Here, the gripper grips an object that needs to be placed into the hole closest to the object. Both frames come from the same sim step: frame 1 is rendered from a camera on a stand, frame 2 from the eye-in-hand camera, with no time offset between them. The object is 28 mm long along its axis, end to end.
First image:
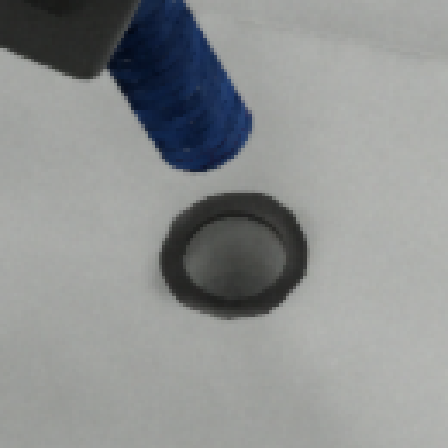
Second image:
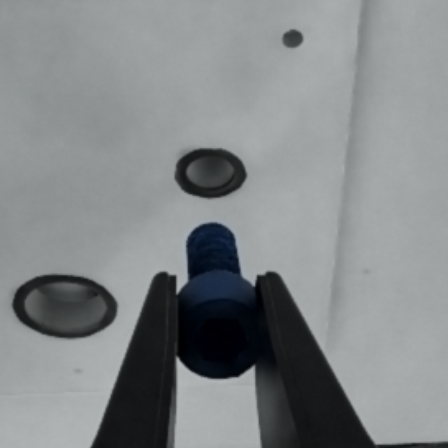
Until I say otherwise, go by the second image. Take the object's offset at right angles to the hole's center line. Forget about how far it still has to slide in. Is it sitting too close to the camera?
Yes
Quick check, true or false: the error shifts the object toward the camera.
True
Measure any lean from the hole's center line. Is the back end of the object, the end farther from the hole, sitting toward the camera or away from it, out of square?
Toward the camera
